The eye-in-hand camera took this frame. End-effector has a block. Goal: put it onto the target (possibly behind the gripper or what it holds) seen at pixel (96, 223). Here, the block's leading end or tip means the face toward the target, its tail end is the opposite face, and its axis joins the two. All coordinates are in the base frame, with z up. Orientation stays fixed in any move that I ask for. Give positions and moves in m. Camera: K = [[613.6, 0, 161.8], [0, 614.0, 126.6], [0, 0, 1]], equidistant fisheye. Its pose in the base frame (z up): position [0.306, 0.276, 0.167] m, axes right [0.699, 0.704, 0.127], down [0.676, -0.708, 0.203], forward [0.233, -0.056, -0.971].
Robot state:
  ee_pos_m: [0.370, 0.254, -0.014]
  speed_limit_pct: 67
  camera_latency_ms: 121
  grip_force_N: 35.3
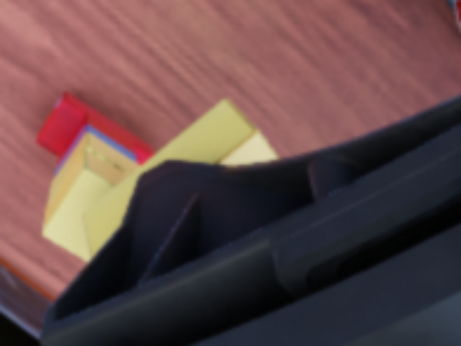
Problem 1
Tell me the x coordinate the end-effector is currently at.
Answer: 0.370
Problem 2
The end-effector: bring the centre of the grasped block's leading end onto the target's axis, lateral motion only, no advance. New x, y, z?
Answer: [0.362, 0.223, -0.014]
